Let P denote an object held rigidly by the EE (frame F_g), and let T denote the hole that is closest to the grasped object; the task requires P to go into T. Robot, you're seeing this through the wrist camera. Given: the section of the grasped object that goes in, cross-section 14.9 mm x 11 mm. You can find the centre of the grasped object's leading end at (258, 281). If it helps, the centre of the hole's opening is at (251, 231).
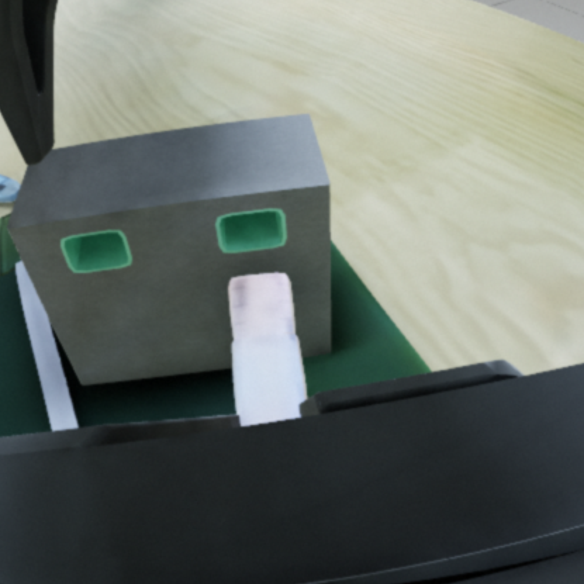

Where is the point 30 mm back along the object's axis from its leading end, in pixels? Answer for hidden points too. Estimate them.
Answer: (269, 386)
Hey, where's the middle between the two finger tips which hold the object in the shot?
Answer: (276, 439)
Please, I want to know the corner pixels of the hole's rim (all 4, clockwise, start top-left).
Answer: (218, 217), (280, 209), (283, 244), (223, 252)
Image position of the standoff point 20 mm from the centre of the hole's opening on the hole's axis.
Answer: (258, 286)
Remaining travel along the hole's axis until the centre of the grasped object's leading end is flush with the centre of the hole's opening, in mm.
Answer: 14.2 mm
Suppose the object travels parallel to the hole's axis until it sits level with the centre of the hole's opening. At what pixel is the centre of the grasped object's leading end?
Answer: (254, 243)
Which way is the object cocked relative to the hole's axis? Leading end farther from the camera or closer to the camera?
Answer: Closer
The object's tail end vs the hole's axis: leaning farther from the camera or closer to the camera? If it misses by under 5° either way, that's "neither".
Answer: neither
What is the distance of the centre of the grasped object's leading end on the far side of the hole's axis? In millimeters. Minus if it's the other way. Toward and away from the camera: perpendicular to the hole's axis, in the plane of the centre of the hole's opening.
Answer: 4.3
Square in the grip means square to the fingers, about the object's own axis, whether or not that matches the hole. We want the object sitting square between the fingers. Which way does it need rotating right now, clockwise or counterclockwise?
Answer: It needs rotating counterclockwise, by 5.7°.
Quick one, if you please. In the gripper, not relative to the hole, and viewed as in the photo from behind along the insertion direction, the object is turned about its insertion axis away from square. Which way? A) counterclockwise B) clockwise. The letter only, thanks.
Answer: B
